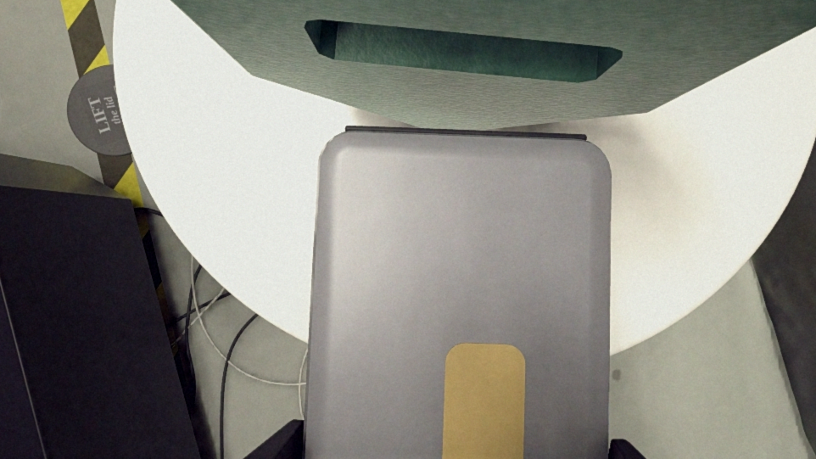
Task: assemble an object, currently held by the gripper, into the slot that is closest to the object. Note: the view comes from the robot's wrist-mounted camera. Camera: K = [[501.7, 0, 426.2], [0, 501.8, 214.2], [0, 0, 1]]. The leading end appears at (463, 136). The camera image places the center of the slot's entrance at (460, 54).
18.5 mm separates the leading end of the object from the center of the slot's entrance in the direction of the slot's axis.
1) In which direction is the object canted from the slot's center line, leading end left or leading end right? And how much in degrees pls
3.1 degrees left
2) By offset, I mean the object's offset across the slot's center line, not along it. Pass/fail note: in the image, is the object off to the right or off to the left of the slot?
Off to the right
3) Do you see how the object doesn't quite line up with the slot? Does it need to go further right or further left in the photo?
It needs to go further left.
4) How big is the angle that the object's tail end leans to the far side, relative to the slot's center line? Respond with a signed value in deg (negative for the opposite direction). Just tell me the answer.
-2.1
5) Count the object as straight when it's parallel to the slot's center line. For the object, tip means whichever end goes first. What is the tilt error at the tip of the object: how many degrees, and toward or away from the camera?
2.1° away from the camera
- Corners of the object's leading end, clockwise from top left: (340, 123), (592, 133), (571, 147), (350, 139)
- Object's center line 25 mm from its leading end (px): (460, 246)
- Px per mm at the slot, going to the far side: 1.6
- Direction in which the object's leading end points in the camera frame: [0.04, -1.00, 0.07]
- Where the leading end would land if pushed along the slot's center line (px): (470, 56)
